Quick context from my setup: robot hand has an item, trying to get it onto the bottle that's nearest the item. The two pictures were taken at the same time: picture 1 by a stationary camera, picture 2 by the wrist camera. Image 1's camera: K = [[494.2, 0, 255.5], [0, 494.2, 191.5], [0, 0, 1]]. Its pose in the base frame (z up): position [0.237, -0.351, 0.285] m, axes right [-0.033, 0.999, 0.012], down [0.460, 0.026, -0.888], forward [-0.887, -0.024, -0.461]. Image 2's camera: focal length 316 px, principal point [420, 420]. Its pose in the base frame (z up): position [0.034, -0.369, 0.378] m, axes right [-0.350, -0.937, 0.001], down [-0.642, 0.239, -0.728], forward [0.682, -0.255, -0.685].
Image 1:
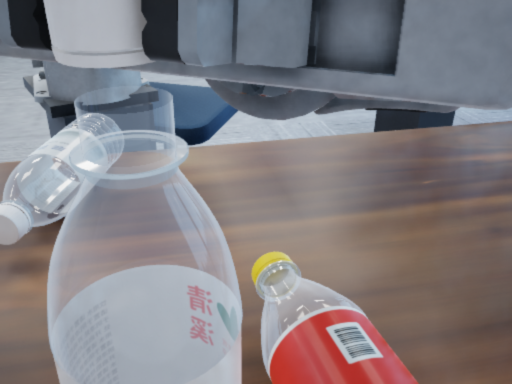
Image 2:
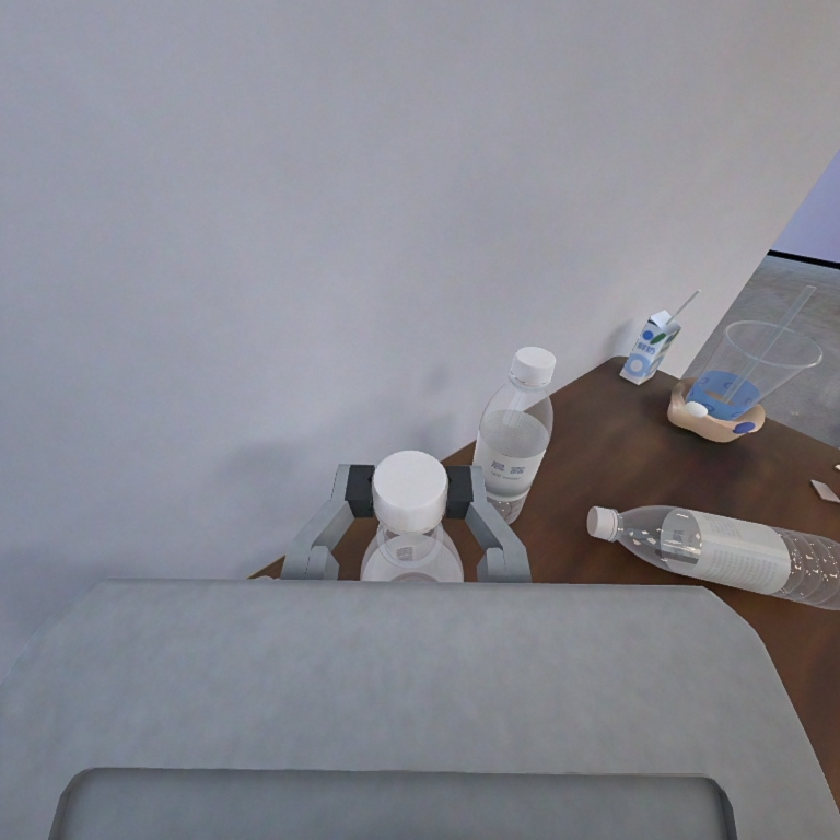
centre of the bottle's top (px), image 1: [130, 148]
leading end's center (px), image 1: [117, 52]
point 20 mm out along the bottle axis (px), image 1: [122, 78]
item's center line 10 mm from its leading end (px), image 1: [111, 12]
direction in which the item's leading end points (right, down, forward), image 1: [0.02, 0.88, 0.48]
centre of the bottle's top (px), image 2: [410, 533]
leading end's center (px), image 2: [410, 503]
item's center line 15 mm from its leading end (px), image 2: [410, 481]
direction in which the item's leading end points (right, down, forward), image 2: [-0.02, 0.75, 0.66]
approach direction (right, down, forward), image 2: [0.00, 0.73, 0.69]
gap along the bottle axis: 27 mm
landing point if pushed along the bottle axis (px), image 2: [411, 532]
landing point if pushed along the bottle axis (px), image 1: [128, 147]

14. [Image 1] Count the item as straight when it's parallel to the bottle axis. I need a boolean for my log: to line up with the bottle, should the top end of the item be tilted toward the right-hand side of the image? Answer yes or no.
yes

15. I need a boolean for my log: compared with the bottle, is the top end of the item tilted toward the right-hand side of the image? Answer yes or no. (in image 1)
no

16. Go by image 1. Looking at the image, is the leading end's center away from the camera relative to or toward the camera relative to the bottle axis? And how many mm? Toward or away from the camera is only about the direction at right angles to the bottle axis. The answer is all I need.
0 mm

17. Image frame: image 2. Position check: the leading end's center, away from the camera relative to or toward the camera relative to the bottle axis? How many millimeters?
0 mm

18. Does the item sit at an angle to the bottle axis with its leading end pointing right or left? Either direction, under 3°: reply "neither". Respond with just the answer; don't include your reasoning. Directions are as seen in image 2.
neither

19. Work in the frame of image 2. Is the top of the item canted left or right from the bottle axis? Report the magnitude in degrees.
right, 1.3°

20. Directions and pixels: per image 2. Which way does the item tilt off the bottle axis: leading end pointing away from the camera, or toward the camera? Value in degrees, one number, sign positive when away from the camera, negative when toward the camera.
-1.8
